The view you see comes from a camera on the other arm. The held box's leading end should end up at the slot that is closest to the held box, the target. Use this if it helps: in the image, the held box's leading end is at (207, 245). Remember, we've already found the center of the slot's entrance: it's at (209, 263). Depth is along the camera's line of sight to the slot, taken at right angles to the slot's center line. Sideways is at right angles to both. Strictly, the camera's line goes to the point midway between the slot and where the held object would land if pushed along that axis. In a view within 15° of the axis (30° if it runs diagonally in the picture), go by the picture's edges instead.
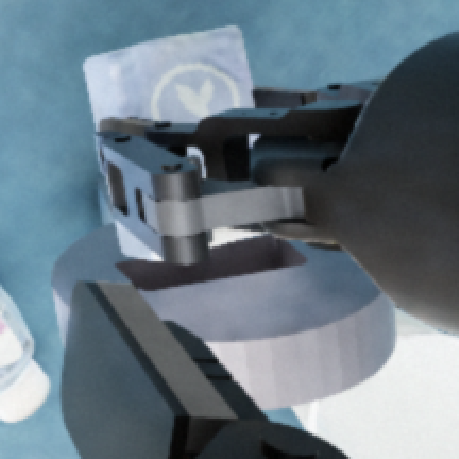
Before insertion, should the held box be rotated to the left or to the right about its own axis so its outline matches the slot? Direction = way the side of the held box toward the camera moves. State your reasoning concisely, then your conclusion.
Across its leading end, its midline runs from (140, 261) to (273, 229)
Matched to the slot, that would run from (133, 259) to (282, 230)
So it's rolled about 14° to the right
Answer: left
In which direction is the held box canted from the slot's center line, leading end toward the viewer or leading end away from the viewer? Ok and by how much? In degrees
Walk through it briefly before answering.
If it were straight, the held box would be seen about 65° from end-on
It's seen about 80° from end-on
Its back end leans 80 - 65 = 15° away from the viewer, so its leading end points toward the viewer
Answer: toward, 15 degrees
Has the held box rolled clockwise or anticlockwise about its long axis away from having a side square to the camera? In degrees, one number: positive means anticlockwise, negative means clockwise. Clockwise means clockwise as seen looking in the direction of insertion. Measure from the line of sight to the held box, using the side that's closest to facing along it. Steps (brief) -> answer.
Across its leading end, its midline runs from (140, 261) to (273, 229)
Square to the camera, that would run from (130, 256) to (288, 233)
So it's rolled about 31° anticlockwise
Answer: 31
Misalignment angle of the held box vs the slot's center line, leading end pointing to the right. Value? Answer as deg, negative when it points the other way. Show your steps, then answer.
Leading end at (207, 245)
50 mm back along its center line: (175, 110)
If it were straight, that would be at (190, 114)
The difference has a component of 14.5 px to the left
At about 3.03 px/mm, that's 14.5 / 3.03 = 4.8 mm
Its back end leans asin(4.8 / 50) = 6° that way, so its leading end points to the right
Answer: 6
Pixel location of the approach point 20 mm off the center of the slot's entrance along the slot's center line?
(202, 212)
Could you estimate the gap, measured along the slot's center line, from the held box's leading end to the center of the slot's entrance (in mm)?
7.3 mm
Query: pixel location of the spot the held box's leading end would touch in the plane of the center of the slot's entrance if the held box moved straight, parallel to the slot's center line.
(209, 263)
